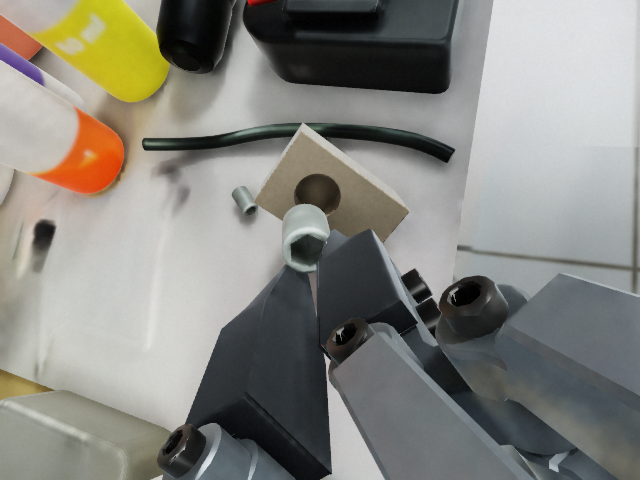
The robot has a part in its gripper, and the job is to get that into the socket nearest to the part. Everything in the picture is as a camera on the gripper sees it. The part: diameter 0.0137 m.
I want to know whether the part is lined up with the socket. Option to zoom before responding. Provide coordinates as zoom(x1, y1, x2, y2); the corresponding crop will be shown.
zoom(230, 150, 370, 290)
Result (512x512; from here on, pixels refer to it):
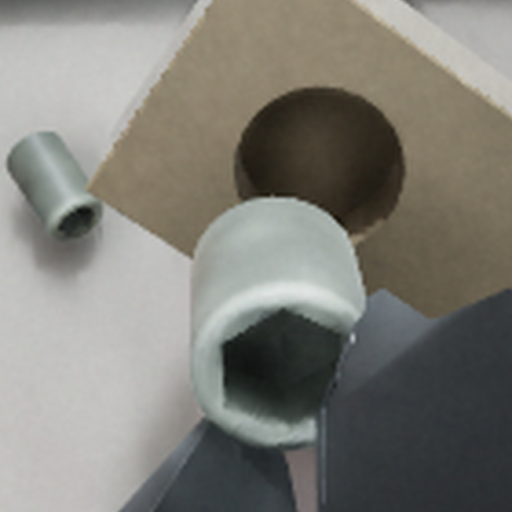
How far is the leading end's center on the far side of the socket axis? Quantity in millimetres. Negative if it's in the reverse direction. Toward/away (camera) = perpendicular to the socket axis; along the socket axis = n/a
2
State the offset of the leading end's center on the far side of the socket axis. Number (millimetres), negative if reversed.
2
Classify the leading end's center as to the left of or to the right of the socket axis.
left
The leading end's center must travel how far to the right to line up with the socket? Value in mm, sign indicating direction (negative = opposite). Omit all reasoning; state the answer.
4
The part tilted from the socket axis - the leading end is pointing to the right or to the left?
left
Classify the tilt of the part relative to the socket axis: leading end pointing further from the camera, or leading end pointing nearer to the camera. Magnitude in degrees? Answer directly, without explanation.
5 deg nearer
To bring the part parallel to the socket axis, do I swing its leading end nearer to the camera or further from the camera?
further
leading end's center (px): (273, 270)
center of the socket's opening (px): (319, 171)
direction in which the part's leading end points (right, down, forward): [-0.08, -0.46, 0.88]
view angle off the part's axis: 25 deg
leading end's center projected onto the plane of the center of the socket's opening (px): (277, 190)
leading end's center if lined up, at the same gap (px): (324, 249)
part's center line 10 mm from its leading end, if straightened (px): (271, 316)
